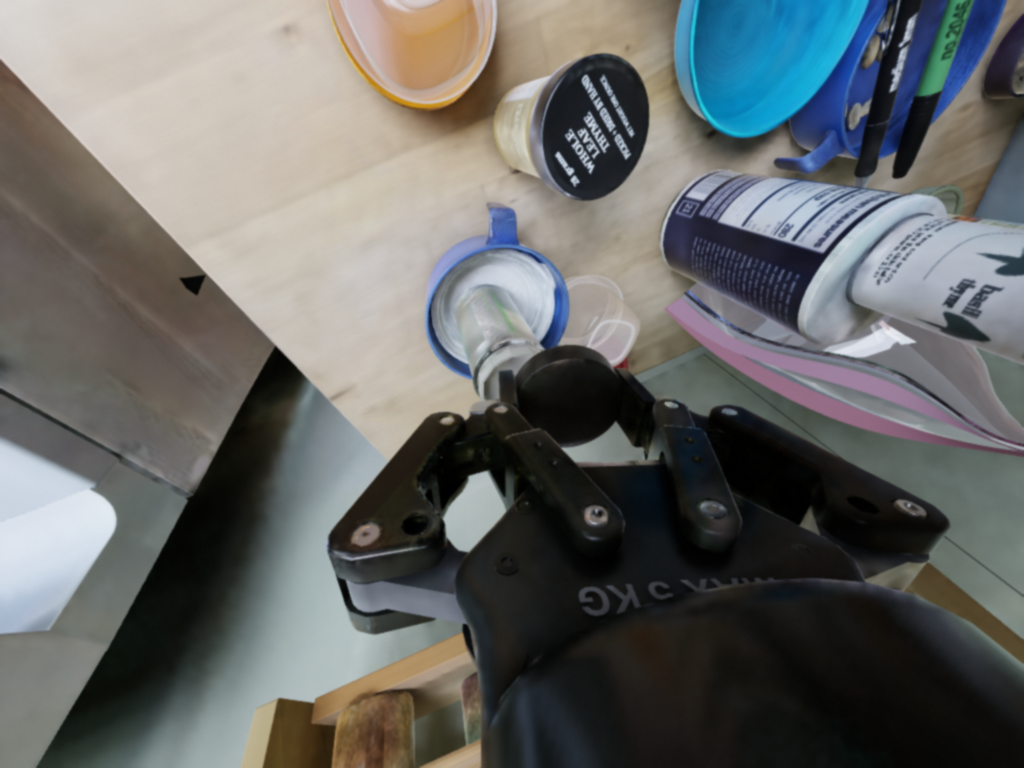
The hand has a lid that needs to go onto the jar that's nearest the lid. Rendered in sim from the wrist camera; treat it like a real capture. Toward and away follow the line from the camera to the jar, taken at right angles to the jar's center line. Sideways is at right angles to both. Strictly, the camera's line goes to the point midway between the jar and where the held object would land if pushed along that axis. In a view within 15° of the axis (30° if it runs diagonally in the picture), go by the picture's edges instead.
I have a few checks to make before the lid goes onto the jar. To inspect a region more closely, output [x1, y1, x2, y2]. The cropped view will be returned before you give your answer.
[400, 210, 670, 480]
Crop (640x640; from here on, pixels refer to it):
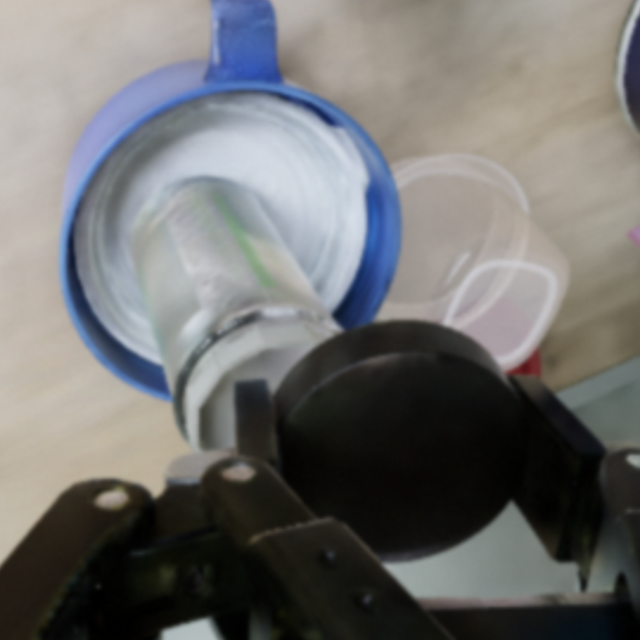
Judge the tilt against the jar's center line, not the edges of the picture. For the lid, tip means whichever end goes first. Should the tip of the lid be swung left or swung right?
It should be swung left.
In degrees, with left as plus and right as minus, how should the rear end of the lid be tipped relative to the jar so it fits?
-9°
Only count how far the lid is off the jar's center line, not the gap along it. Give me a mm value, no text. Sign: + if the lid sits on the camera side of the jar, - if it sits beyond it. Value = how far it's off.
9.8
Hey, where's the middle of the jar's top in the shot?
(280, 418)
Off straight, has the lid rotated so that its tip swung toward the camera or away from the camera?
Away from the camera
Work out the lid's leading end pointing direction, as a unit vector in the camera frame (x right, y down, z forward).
[-0.07, -0.54, 0.84]
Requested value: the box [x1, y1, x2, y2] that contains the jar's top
[192, 340, 366, 488]
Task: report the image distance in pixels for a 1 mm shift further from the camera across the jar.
3.2
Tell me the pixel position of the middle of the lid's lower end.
(388, 431)
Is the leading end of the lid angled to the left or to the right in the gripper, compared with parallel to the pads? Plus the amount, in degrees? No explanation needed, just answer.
1° left
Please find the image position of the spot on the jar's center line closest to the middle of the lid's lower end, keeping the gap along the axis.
(321, 505)
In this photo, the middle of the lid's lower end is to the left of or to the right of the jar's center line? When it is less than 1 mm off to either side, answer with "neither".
Right
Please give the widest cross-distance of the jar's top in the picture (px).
182
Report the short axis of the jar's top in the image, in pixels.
139
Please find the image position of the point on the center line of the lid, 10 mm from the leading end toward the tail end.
(398, 461)
